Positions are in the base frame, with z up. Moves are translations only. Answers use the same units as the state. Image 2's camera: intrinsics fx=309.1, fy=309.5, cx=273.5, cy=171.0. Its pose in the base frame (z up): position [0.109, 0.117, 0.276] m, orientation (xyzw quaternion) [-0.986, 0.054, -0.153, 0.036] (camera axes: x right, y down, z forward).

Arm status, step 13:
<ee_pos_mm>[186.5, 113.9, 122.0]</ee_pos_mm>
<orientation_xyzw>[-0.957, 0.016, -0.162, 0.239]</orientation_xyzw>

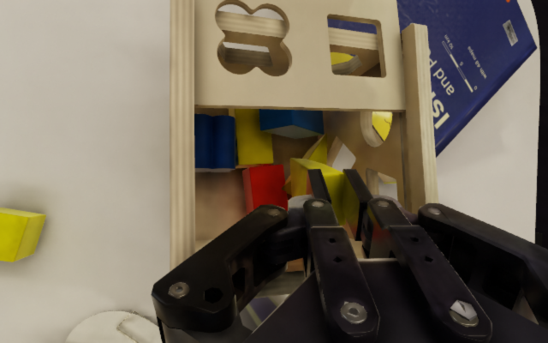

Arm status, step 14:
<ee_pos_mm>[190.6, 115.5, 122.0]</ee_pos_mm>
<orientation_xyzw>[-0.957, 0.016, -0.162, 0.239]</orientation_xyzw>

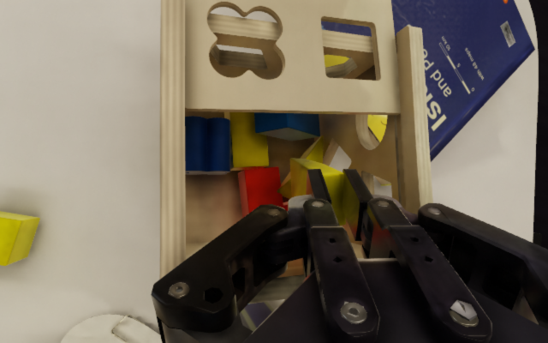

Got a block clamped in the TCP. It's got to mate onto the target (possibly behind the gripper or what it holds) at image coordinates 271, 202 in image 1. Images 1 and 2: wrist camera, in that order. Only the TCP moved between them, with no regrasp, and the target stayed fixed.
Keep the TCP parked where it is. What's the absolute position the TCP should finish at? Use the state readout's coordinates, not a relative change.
[190.6, 115.5, 122.0]
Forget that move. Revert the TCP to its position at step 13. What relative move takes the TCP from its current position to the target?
[-4.1, -1.6, 0.0]
